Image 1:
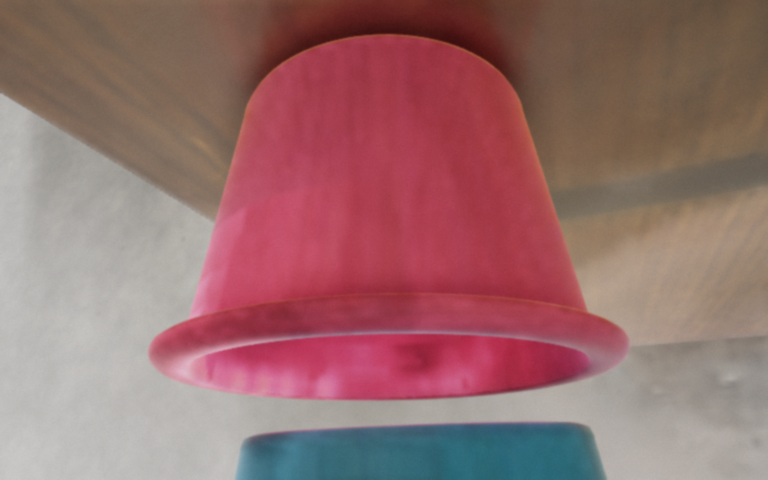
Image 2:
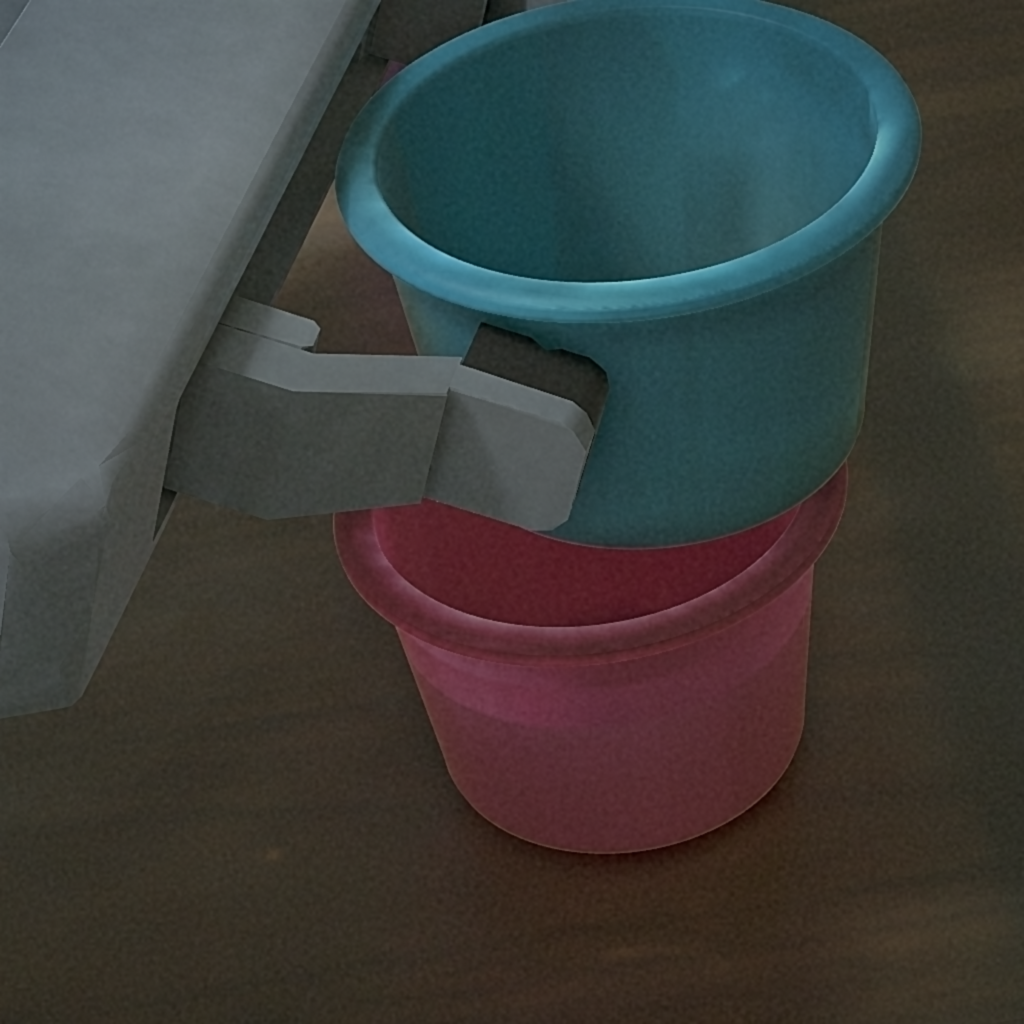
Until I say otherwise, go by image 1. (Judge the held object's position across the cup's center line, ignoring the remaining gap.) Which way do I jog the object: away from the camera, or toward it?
toward
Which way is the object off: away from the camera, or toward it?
away
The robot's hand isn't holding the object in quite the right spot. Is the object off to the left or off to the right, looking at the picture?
It's off to the right.
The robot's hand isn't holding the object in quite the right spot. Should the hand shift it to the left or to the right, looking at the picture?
It should shift it to the left.
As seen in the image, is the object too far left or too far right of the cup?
Too far right
